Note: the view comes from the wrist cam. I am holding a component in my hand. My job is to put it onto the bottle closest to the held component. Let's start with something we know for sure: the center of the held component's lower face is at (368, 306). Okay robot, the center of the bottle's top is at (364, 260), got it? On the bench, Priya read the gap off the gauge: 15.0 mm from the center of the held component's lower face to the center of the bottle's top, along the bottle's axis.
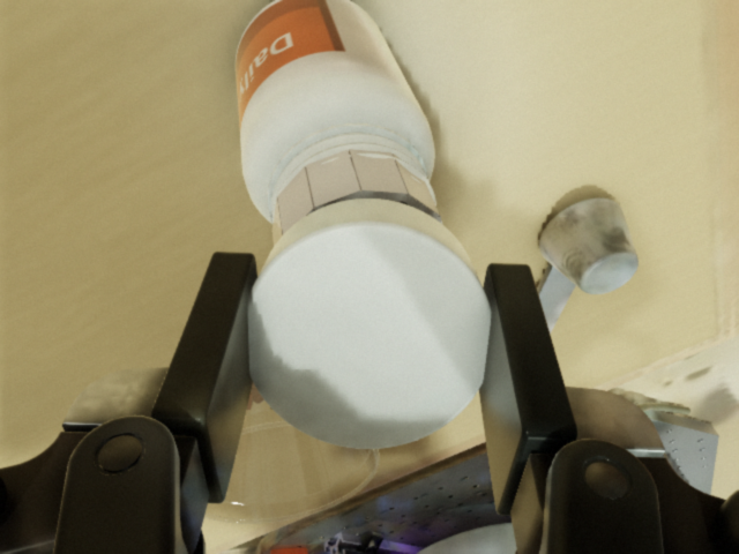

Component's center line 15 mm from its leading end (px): (367, 340)
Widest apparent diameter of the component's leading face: 221 px
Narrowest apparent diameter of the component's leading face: 203 px
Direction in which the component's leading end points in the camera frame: [0.01, -0.35, 0.94]
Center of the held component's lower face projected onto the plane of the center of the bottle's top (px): (355, 256)
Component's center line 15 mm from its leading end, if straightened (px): (384, 367)

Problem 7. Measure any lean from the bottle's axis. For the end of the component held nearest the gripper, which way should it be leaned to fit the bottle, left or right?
right

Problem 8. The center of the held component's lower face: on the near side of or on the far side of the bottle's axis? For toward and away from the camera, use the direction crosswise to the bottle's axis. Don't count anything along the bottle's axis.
Near side

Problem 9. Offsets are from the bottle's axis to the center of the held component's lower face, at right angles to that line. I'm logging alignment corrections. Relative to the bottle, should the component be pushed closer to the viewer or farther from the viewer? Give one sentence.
It should be pushed farther from the viewer.

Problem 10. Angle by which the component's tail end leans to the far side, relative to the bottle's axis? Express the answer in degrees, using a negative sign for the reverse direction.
-27

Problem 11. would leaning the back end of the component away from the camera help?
yes
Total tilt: 28°
